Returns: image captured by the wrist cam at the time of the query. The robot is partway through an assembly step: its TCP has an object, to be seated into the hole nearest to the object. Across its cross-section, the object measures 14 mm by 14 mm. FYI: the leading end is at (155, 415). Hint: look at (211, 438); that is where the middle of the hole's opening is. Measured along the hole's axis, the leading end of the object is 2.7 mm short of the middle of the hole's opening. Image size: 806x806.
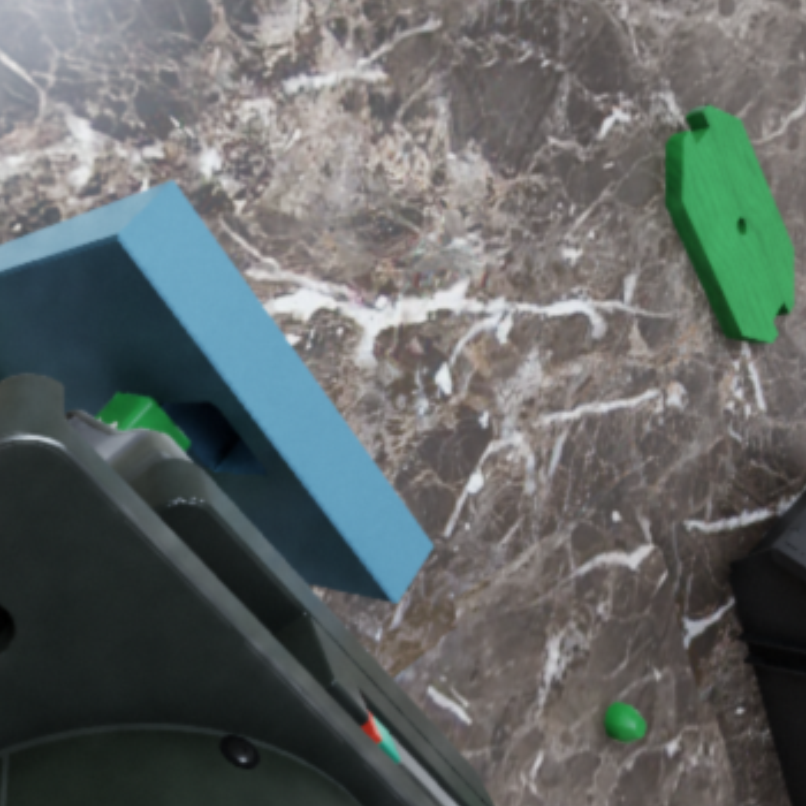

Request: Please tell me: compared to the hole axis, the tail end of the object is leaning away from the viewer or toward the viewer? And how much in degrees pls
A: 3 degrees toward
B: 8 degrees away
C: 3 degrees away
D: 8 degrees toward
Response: B

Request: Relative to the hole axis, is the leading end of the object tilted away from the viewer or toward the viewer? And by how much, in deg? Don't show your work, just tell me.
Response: Toward, 8 degrees

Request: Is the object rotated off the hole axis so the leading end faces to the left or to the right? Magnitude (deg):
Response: 0 degrees

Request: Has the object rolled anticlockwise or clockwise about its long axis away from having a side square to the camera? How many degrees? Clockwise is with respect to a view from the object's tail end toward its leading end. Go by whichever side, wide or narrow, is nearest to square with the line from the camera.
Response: Clockwise, 25 degrees

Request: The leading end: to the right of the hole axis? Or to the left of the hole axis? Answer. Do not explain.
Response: Left

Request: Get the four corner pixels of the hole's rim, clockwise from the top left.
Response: (155, 403), (213, 401), (270, 476), (210, 471)

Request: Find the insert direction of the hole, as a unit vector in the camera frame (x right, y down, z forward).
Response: [0.60, -0.67, 0.43]

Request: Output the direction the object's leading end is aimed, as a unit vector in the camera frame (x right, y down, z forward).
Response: [0.63, -0.71, 0.30]

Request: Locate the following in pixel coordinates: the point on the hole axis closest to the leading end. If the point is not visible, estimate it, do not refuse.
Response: (203, 448)

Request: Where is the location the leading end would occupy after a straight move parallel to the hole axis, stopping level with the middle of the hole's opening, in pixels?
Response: (164, 406)

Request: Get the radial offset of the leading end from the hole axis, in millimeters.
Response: 12 mm
